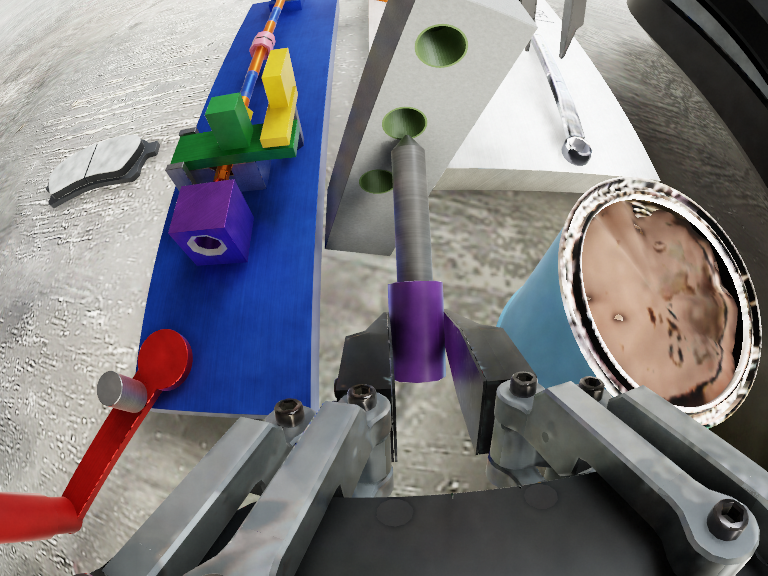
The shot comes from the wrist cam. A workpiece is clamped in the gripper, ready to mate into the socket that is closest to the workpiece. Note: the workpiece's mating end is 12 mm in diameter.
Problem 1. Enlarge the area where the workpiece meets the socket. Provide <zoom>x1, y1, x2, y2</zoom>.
<zoom>310, 90, 480, 260</zoom>
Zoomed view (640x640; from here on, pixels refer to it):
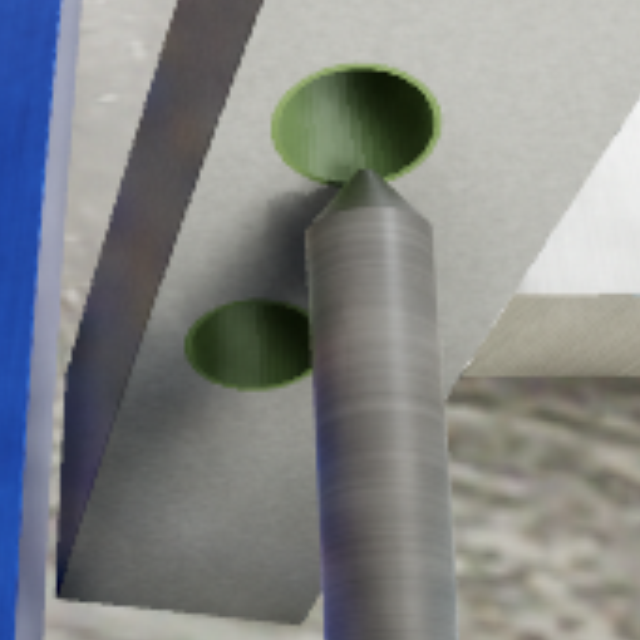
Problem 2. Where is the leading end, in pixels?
[365, 173]
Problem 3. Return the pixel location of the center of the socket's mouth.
[356, 127]
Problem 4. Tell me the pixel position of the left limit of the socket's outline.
[278, 135]
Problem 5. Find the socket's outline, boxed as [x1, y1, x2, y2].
[278, 68, 434, 182]
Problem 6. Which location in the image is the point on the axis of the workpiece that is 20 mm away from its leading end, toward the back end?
[377, 367]
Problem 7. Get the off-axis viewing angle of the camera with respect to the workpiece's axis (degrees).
64
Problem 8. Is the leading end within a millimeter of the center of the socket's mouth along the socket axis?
Yes
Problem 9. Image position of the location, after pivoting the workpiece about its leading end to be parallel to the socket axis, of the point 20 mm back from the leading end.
[382, 328]
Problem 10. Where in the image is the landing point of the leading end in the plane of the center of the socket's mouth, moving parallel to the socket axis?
[365, 170]
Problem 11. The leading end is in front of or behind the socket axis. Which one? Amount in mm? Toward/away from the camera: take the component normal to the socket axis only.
6 mm behind
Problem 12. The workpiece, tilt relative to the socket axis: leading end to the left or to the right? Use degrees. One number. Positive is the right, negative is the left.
2
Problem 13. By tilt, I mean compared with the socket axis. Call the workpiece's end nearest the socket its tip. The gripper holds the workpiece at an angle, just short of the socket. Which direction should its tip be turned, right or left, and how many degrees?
Left, 2 degrees
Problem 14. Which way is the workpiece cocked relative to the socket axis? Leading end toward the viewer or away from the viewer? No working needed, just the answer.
Toward
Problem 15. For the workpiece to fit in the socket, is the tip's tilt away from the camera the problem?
No
